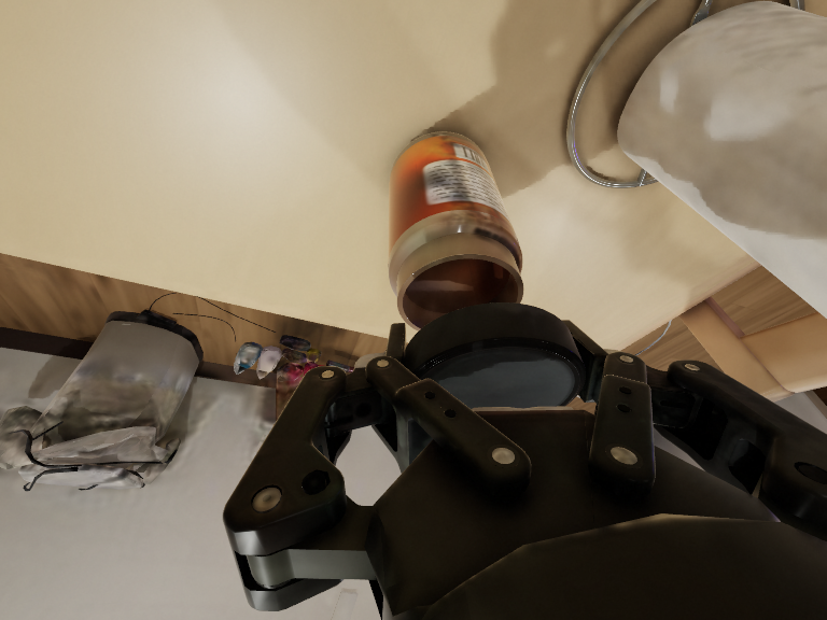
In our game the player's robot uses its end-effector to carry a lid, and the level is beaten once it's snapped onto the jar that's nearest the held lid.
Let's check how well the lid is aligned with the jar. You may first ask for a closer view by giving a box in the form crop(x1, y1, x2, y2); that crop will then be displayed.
crop(330, 200, 620, 490)
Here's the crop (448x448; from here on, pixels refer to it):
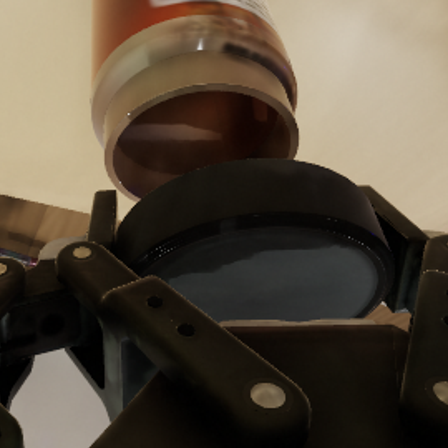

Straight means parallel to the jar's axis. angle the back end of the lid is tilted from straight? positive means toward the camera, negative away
+4.0°

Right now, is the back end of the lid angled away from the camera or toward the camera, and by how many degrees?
Toward the camera, 4.0 degrees

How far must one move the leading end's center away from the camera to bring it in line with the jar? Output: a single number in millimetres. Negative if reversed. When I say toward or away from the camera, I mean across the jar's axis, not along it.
1
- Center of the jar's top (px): (201, 158)
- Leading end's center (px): (240, 247)
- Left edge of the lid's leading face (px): (117, 266)
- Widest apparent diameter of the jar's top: 198 px
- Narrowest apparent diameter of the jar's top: 128 px
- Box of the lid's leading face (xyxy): [113, 157, 372, 310]
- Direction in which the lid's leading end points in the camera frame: [-0.02, -0.72, 0.69]
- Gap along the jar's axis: 37 mm
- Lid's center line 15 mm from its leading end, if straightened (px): (250, 295)
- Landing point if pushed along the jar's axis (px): (220, 152)
